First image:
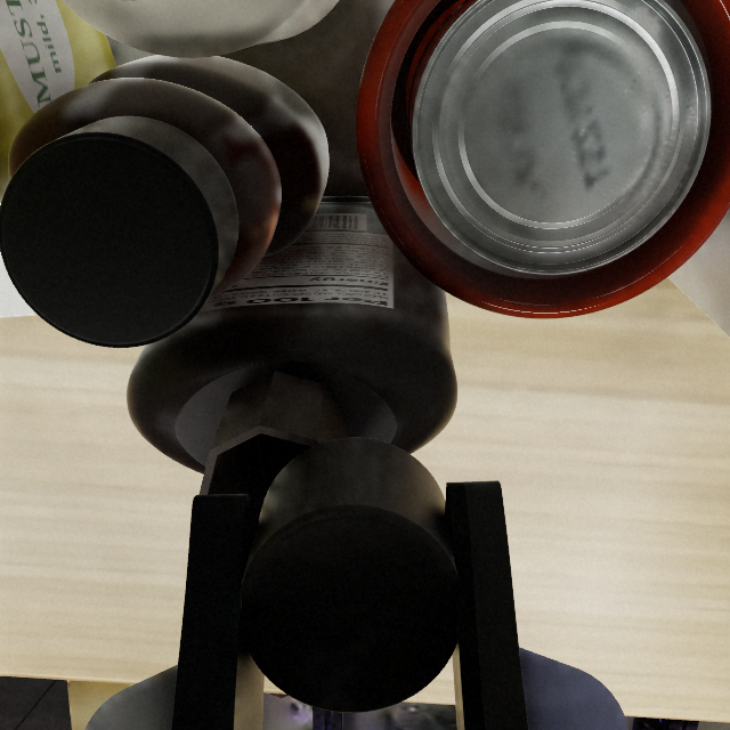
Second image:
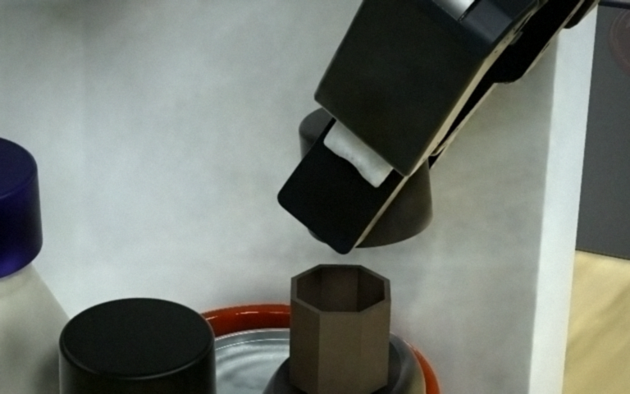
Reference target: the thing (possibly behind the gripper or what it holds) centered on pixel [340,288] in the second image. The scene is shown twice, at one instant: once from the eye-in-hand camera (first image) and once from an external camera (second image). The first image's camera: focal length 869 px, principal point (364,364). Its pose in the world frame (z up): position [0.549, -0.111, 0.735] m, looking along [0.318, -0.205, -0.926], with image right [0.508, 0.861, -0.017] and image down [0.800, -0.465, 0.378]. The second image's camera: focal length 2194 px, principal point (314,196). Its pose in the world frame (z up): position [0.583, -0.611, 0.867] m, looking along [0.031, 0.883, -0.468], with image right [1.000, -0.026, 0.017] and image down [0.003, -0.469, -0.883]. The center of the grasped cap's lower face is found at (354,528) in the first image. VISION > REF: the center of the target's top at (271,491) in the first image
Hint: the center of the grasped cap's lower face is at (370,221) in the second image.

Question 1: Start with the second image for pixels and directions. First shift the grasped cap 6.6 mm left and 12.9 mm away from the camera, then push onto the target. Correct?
Not yet. That move goes the wrong way. Tilt the grasped cap's back end 8° right and 5° toward the camera, pivoting on its leading end. Move the grasped cap 6.6 mm left and 12.9 mm toward the camera. Then push it straight on.
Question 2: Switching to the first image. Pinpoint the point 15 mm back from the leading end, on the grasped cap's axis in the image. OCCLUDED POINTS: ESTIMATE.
(352,571)
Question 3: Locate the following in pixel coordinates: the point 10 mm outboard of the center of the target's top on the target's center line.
(264,523)
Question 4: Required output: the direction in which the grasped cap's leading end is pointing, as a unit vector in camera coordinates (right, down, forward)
[0.01, -0.23, 0.97]
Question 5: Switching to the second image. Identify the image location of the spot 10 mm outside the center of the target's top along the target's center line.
(341,251)
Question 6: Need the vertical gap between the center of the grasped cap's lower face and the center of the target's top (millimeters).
11.1
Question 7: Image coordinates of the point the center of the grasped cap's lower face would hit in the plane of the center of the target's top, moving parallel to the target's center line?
(369,262)
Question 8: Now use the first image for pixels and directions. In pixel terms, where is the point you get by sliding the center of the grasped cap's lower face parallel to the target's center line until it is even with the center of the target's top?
(356,492)
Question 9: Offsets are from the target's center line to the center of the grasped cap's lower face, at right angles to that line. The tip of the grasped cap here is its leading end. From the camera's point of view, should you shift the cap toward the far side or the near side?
The far side
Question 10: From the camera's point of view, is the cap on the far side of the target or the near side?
The near side
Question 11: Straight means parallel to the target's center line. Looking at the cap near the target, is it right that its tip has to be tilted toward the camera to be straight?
Yes
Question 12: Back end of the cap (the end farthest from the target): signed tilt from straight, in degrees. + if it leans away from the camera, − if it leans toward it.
-9°
